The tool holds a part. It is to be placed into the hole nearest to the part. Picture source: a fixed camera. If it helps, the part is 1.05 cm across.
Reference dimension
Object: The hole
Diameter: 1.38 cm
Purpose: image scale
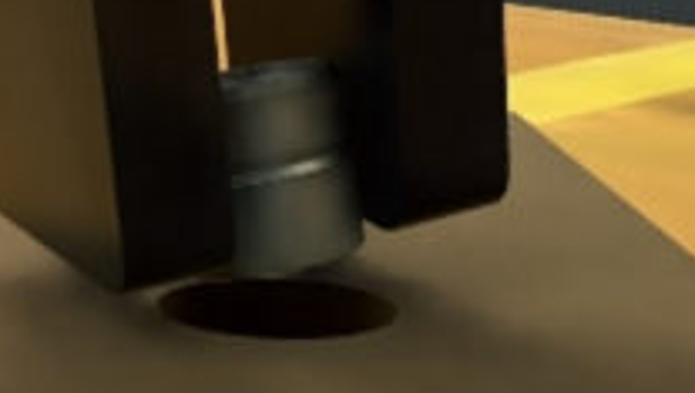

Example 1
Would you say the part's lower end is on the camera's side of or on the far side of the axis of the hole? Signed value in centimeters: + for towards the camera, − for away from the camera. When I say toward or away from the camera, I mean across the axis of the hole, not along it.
0.05

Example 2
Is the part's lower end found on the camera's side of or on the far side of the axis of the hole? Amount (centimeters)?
camera's side, 0.05 cm

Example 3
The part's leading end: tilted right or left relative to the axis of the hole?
right

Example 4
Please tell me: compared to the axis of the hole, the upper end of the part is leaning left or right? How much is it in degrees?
left, 12 degrees

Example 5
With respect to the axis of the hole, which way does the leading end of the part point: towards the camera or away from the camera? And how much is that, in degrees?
towards, 5 degrees

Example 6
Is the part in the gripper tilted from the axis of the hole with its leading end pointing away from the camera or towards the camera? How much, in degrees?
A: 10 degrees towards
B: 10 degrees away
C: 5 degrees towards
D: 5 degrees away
C

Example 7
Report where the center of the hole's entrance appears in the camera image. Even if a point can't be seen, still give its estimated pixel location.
(276, 307)

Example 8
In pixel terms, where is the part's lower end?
(274, 261)

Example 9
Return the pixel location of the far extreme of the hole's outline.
(278, 278)

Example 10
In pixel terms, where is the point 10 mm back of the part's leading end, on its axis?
(245, 88)

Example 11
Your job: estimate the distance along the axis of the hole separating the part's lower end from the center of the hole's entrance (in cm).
0.28 cm

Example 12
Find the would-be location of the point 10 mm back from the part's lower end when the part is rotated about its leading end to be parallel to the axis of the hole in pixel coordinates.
(282, 88)

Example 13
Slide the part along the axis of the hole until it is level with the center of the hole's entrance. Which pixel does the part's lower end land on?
(271, 309)

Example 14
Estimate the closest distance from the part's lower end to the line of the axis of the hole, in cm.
0.06 cm
